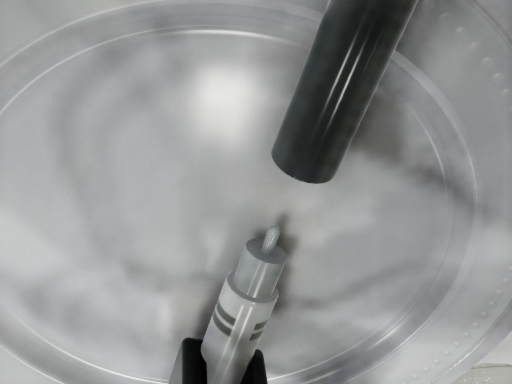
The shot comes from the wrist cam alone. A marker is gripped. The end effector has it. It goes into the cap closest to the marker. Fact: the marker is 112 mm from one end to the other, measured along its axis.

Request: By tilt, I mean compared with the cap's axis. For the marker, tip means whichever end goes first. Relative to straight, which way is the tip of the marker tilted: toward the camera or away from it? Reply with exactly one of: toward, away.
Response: away
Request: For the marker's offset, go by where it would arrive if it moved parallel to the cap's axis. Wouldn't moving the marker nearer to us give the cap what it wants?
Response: Yes
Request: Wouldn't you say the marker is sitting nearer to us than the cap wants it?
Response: No
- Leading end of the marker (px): (276, 226)
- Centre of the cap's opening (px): (303, 160)
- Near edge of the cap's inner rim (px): (296, 178)
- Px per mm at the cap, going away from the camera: 2.6
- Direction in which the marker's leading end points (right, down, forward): [0.31, -0.86, -0.41]
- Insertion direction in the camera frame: [0.28, -0.73, -0.62]
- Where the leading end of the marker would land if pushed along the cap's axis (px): (309, 147)
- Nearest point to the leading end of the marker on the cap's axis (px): (269, 240)
